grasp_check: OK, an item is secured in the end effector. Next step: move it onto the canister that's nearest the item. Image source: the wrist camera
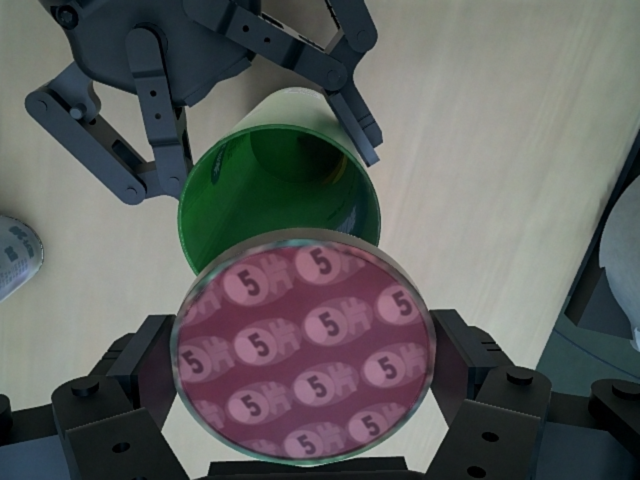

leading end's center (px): (304, 346)
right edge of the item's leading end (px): (429, 352)
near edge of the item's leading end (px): (314, 227)
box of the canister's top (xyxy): [176, 124, 381, 318]
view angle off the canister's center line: 18°
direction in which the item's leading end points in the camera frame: [-0.03, -0.37, 0.93]
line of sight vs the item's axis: 33°
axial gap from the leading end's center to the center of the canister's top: 35 mm
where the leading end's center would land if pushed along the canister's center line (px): (304, 292)
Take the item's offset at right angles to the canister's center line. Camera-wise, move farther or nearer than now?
Nearer
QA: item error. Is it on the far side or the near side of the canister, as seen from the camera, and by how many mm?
Far side, 22 mm
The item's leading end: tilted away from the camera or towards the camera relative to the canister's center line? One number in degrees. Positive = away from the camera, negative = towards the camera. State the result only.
-2
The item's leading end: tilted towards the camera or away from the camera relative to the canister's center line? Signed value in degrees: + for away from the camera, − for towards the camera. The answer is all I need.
-2
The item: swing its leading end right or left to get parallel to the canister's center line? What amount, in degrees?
1° right
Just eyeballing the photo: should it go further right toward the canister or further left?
It should go further left.
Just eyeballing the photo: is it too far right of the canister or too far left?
It's too far right.
